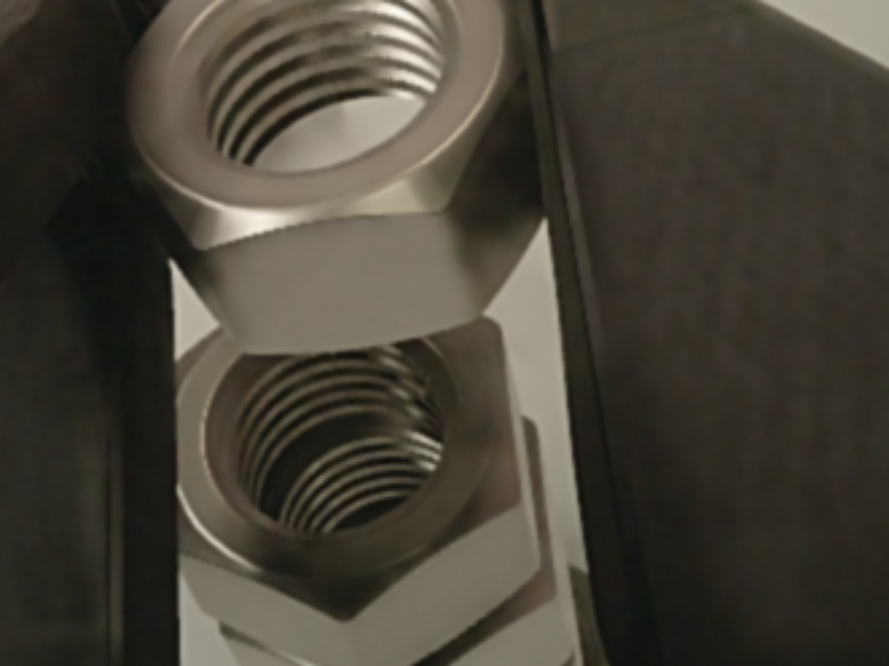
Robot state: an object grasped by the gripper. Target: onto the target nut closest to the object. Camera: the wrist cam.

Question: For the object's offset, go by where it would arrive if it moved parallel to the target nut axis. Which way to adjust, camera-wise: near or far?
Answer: Near.
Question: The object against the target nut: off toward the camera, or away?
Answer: away
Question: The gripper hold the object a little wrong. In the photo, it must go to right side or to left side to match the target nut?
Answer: Left side
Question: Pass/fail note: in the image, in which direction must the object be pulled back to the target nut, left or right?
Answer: Left
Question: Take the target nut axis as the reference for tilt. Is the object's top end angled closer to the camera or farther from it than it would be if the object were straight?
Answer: It's angled farther from the camera.
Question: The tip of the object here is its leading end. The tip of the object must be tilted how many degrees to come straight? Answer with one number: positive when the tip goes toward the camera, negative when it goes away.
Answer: -3.7°
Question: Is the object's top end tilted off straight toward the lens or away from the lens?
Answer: Away from the lens, 3.7 degrees.
